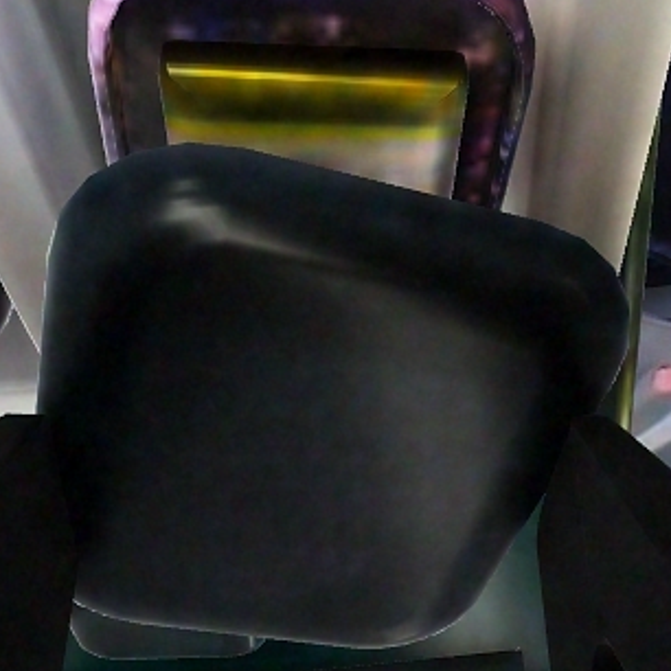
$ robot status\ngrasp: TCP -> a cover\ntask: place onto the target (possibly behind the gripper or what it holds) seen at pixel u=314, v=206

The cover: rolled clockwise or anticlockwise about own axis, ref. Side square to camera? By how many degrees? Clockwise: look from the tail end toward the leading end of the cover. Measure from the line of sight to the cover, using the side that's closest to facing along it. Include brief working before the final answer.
Across its leading end, its midline runs from (37, 399) to (541, 485)
Square to the camera, that would run from (40, 440) to (557, 449)
So it's rolled about 12° clockwise
Answer: clockwise, 12°
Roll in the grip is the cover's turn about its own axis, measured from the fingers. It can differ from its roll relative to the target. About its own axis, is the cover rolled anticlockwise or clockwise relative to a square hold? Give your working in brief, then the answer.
Across its leading end, its midline runs from (37, 399) to (541, 485)
Square in the fingers, that would run from (42, 445) to (558, 445)
So it's rolled about 14° clockwise
Answer: clockwise
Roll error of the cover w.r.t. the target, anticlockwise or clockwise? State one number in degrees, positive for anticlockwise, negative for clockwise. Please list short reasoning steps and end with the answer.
Across its leading end, its midline runs from (37, 399) to (541, 485)
Matched to the target, that would run from (42, 445) to (558, 445)
So it's rolled about 14° clockwise
Answer: -14
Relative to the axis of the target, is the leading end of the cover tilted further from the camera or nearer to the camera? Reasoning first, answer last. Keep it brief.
If it were straight, the cover would be seen about 56° from end-on
It's seen about 47° from end-on
Its tail end leans 56 - 47 = 9° nearer to the camera, so its leading end points further from the camera
Answer: further
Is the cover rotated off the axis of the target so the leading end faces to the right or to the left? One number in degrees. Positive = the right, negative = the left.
0
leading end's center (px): (307, 445)
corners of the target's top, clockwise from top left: (151, 63), (473, 77), (436, 312), (189, 308)
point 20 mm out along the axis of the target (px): (309, 366)
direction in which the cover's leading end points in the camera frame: [-0.06, -0.63, 0.77]
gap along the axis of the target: 27.7 mm
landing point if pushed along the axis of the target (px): (314, 206)
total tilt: 9°
